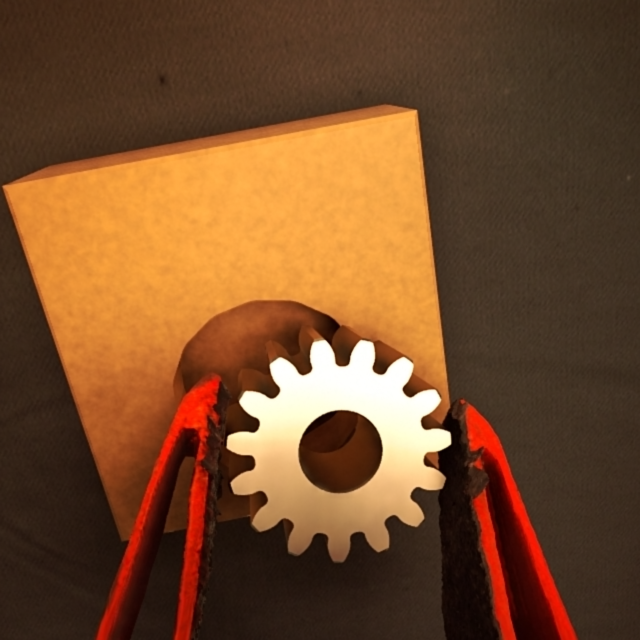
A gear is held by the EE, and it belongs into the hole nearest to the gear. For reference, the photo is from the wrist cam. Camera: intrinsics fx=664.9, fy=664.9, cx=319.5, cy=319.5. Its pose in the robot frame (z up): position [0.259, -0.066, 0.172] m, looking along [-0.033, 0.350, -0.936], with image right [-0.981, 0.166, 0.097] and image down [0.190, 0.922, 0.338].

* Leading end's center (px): (323, 419)
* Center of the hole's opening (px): (271, 391)
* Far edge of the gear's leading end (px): (337, 510)
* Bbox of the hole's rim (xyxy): [173, 300, 367, 473]
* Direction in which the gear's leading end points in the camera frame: [-0.12, -0.09, 0.99]
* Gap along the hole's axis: 8.1 mm
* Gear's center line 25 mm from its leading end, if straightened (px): (337, 483)
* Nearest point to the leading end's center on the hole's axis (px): (272, 407)
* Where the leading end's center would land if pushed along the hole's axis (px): (320, 402)
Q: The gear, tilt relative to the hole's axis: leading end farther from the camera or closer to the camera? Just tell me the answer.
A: Farther
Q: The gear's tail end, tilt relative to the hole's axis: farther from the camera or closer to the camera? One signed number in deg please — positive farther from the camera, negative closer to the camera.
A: -14
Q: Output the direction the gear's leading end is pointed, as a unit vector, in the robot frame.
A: [0.07, 0.24, -0.97]
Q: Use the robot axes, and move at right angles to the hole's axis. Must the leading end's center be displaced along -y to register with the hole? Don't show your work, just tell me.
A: Yes
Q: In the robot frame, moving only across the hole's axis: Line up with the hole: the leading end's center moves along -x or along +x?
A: +x
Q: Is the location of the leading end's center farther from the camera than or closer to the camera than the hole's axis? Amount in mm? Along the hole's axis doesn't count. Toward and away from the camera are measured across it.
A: Farther, 4.7 mm
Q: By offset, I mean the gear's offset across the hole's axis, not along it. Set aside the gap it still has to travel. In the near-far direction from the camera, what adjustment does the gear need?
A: Move it nearer the camera.
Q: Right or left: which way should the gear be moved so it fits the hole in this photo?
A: left
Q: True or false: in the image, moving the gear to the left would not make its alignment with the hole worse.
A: True
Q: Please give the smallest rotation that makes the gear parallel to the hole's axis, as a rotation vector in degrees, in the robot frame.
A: [-14, 4, 0]
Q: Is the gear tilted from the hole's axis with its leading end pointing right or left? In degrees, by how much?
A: Left, 3°
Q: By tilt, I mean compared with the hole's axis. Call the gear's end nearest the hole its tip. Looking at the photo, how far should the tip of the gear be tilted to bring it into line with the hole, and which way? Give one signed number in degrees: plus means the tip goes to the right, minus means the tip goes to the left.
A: 3°
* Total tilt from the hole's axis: 15°
